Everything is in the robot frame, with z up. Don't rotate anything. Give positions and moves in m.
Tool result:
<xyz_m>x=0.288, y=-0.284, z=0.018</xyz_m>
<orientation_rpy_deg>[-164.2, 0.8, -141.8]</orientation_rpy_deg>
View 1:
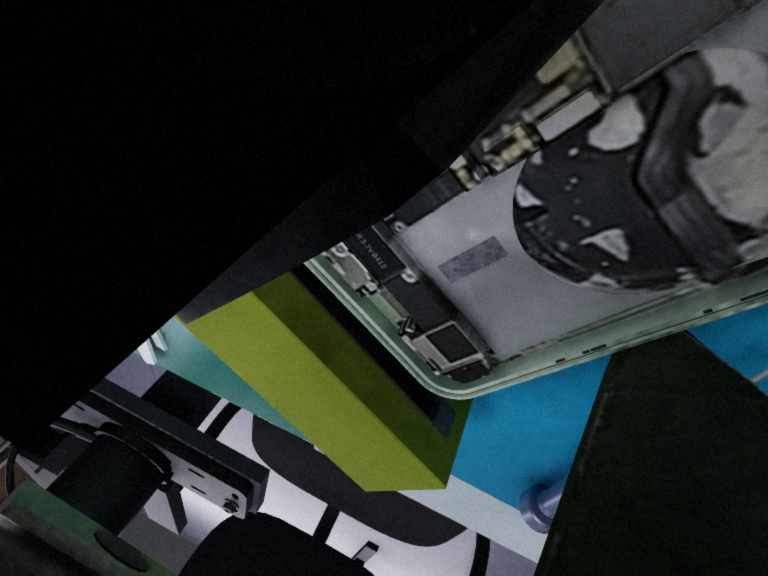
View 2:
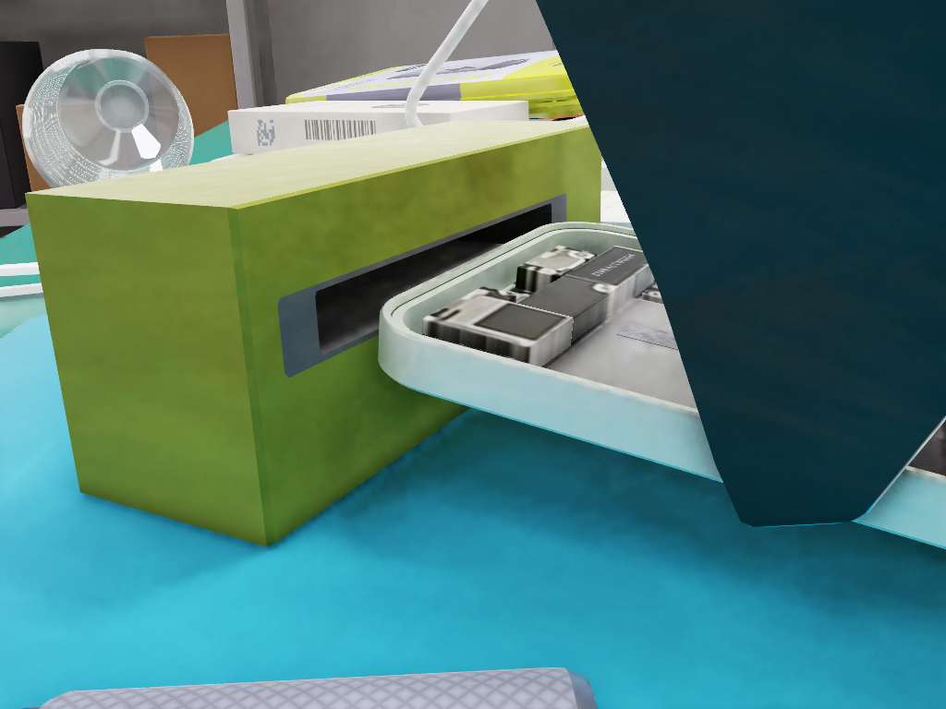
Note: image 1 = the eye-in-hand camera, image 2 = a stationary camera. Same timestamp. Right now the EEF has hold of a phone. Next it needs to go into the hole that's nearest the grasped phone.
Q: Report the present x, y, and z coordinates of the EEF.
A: x=0.288, y=-0.284, z=0.018
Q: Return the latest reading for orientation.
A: [-164.2, 0.8, -141.8]
